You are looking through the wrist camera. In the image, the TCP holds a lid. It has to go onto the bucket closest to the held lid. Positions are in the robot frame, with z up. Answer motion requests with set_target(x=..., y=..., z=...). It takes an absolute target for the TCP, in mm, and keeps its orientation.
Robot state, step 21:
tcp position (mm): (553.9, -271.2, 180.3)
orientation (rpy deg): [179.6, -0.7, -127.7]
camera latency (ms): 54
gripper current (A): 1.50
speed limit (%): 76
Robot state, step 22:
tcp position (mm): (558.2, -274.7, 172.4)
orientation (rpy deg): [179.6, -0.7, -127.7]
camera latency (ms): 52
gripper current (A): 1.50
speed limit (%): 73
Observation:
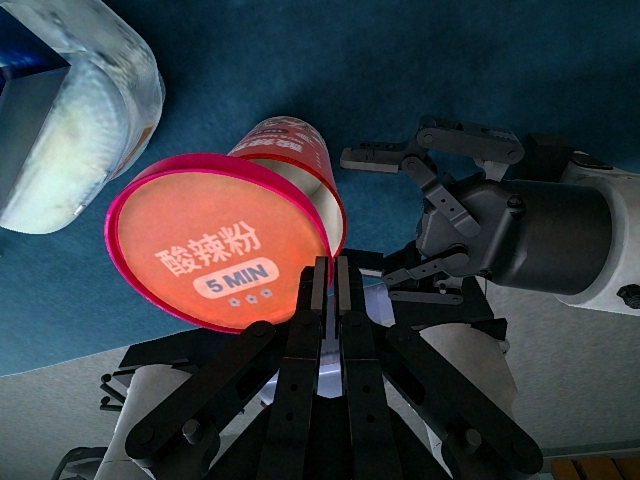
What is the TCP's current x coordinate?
558.2 mm
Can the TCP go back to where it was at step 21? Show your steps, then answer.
Now at (558.2, -274.7, 172.4)
Move by (-4.3, 3.5, 7.9)
x: 558.2 - 4.3 = 553.9
y: -274.7 + 3.5 = -271.2
z: 172.4 + 7.9 = 180.3
Answer: set_target(x=553.9, y=-271.2, z=180.3)
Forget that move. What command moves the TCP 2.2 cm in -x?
set_target(x=536.2, y=-274.7, z=172.4)
